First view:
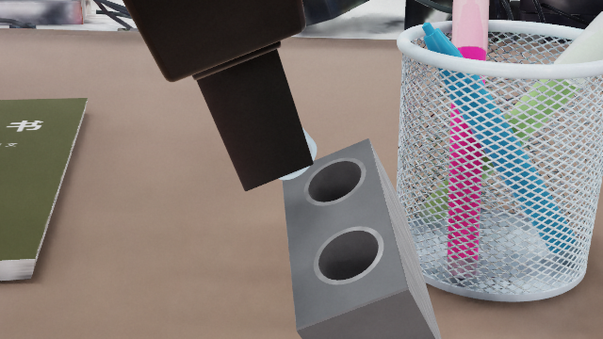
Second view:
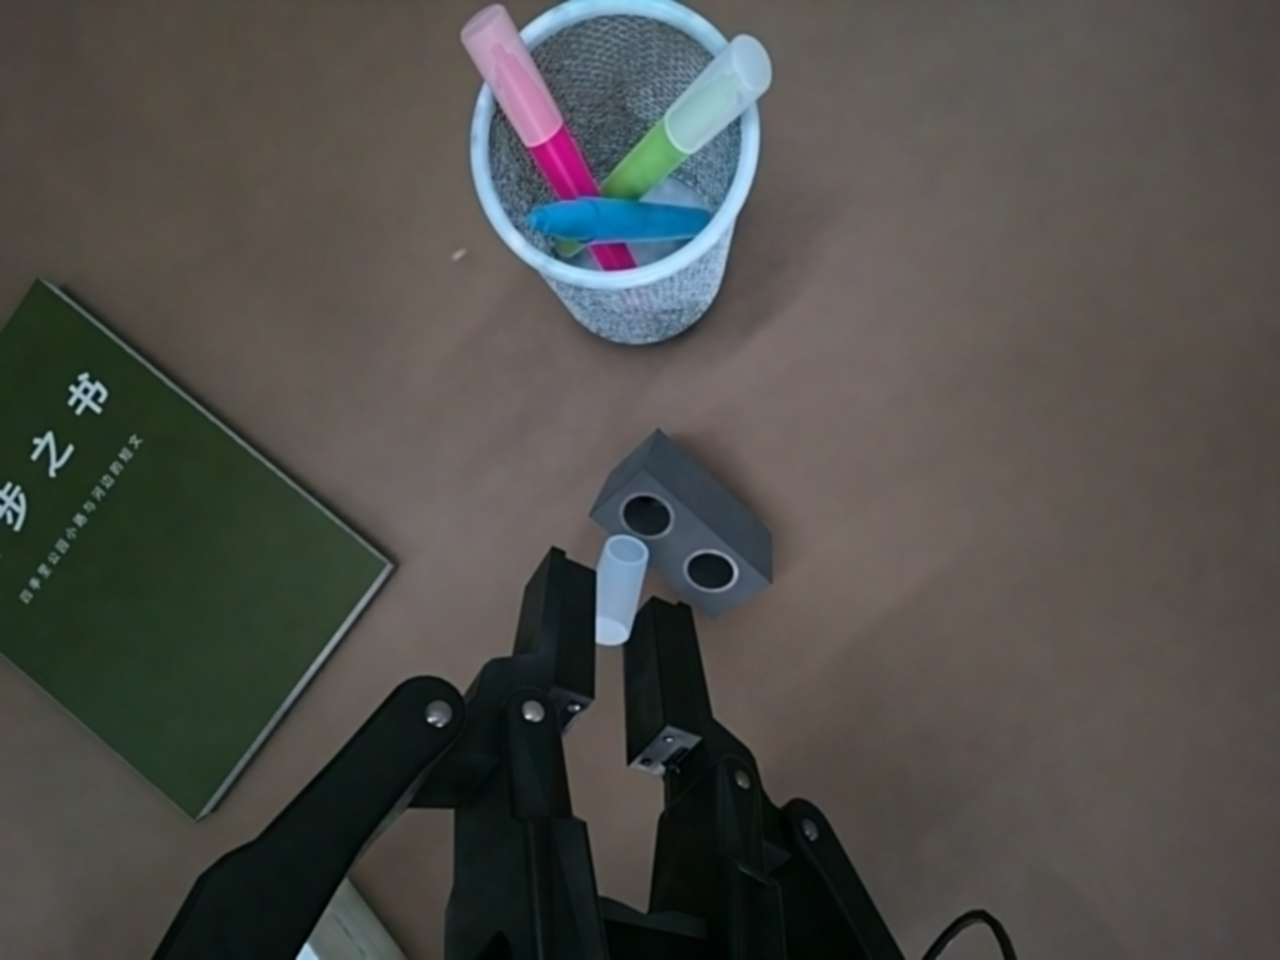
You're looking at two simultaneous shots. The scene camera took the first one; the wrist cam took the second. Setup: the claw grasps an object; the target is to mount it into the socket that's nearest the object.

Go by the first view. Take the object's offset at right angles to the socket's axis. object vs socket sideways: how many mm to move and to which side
7.1 mm, right
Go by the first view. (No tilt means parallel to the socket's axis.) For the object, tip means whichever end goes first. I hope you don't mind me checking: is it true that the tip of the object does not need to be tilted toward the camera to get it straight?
No
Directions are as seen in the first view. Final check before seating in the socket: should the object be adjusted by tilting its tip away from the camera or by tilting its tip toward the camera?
It should be adjusted by tilting its tip 5° toward the camera.
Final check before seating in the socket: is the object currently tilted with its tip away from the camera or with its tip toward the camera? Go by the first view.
It is tilted with its tip 5° away from the camera.
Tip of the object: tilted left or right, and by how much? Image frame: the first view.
Right by 9°
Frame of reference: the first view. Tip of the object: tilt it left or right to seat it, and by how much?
Left by 9°
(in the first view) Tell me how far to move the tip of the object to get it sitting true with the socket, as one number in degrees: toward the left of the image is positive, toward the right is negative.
9°
